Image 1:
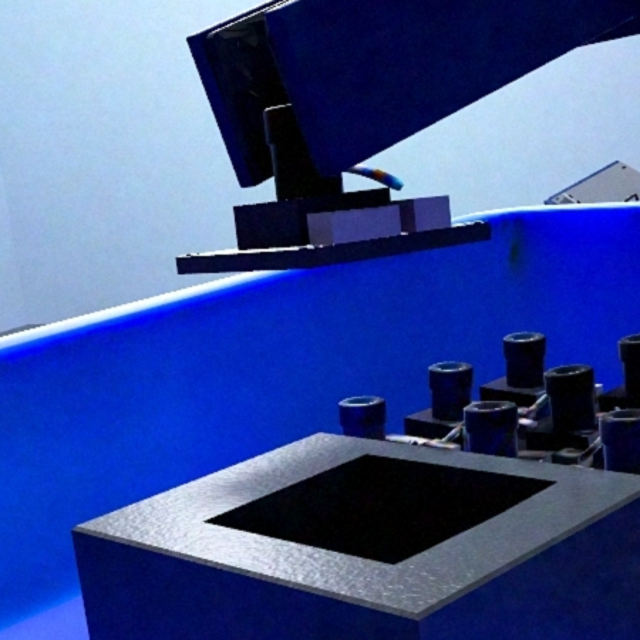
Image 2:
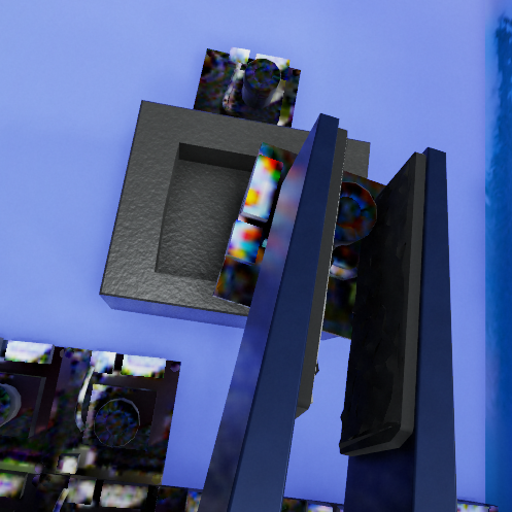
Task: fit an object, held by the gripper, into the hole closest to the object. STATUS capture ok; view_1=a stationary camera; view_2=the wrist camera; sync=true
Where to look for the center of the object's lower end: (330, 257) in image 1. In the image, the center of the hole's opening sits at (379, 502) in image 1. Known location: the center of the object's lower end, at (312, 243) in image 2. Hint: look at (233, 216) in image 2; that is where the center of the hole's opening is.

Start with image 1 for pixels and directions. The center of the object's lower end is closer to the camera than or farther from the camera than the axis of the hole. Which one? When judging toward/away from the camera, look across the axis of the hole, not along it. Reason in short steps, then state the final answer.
Image 1: bottom at (330, 257), hole at (379, 502)
Image 2: bottom at (312, 243), hole at (233, 216)
Let g be the gap along the axis, d the offset away from image 1's camera, and s the offset to the right in image 1
s ≈ -3.7 mm
In image 1 it looks 41.9 mm out along the axis: 0.95 g + 0.31 d = 41.9
In image 2 it looks 19.9 mm across the axis (right is positive): 0.82 d - 0.58 s = 19.9
Solving: g = 37.0 mm, d = 21.7 mm
Final answer: Farther
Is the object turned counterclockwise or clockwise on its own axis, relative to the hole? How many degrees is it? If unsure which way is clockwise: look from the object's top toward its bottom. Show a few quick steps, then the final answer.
Across its bottom, its midline runs from (238, 272) to (413, 244)
Matched to the hole, that would run from (249, 271) to (402, 245)
So it's rolled about 8° clockwise
Final answer: Clockwise, 8°
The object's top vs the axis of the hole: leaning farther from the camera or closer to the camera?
Farther
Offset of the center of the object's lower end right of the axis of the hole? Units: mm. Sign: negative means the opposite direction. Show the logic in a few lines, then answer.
Bottom at (330, 257), hole at (379, 502)
Gap along the axis ≈ 36.9 mm
Pushed straight in, it lands at (353, 466)
Its miss has a component of 22.2 px left
Scale that way ≈ 6.01 px/mm
Offset = 22.2 / 6.01 = 3.7 mm
Final answer: -3.7
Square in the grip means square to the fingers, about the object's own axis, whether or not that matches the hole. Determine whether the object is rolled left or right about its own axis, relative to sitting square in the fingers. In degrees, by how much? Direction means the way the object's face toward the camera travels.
Left, 3°
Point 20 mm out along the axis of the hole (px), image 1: (366, 380)
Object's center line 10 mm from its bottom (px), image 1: (323, 197)
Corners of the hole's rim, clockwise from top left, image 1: (201, 521), (366, 453), (562, 482), (397, 566)
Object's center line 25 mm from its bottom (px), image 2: (344, 225)
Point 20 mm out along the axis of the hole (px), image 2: (240, 197)
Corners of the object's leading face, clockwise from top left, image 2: (260, 145), (402, 195), (366, 345), (212, 296)
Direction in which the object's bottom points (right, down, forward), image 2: [-0.19, 0.23, 0.95]
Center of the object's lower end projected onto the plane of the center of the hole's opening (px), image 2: (285, 269)
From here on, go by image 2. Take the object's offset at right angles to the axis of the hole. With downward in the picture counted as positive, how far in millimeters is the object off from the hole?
+15.6 mm
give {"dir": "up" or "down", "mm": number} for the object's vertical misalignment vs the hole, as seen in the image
{"dir": "down", "mm": 15.6}
